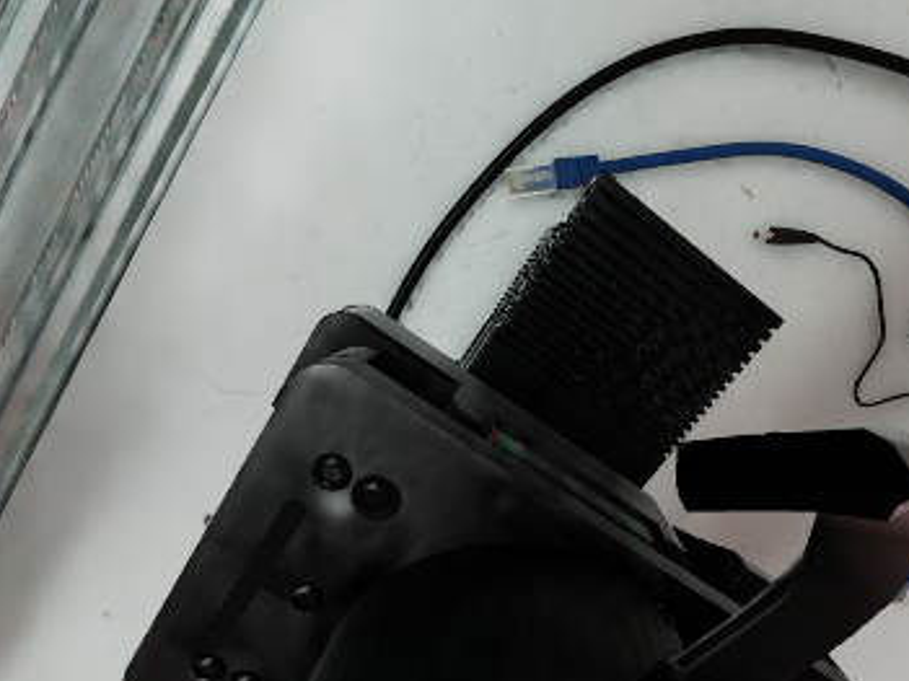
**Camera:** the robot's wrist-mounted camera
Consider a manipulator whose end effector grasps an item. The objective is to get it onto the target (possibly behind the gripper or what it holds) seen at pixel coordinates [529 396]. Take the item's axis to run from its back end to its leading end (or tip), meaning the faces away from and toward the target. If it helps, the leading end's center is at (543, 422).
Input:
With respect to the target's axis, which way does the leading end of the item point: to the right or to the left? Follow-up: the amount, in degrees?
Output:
10° right
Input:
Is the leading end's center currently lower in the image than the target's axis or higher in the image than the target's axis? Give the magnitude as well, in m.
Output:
0.0026 m higher
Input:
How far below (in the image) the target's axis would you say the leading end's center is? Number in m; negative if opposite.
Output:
-0.0026
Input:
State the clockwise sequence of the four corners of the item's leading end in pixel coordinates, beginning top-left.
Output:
(588, 185), (746, 313), (508, 604), (362, 519)
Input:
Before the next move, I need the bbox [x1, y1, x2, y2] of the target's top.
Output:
[384, 218, 672, 547]
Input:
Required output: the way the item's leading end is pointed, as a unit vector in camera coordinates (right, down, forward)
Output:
[-0.02, -0.31, 0.95]
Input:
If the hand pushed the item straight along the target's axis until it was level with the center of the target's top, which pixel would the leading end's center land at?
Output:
(518, 391)
